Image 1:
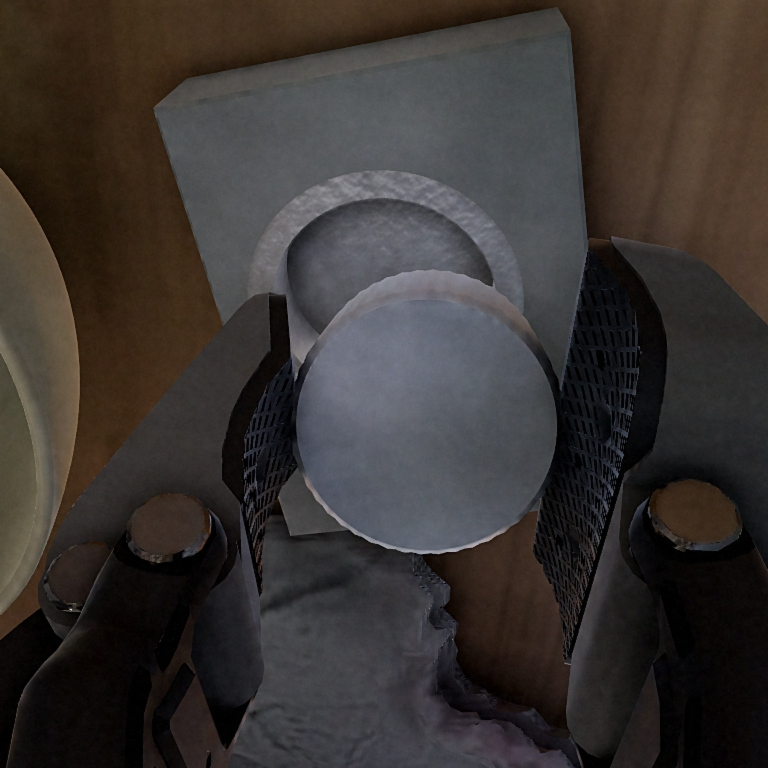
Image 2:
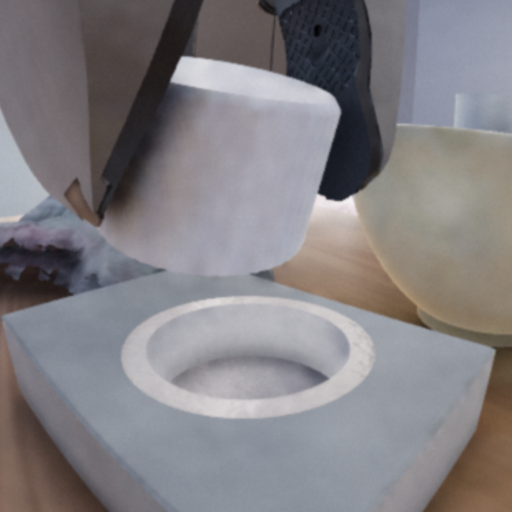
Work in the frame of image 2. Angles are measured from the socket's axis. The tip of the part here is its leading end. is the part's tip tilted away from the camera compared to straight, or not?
yes

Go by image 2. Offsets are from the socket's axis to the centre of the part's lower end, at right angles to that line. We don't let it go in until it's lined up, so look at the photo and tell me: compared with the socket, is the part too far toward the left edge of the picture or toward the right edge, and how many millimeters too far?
Toward the left edge, 8 mm

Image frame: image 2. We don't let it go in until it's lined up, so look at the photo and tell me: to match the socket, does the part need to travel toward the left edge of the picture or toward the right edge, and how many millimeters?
Toward the right edge, 8 mm

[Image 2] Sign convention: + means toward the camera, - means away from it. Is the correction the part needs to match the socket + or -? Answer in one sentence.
The correction is -.

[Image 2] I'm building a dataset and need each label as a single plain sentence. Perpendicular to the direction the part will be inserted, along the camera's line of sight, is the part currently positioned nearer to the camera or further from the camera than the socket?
It is positioned nearer to the camera.

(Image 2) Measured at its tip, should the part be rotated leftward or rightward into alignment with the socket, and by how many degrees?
Rightward, 8.8°
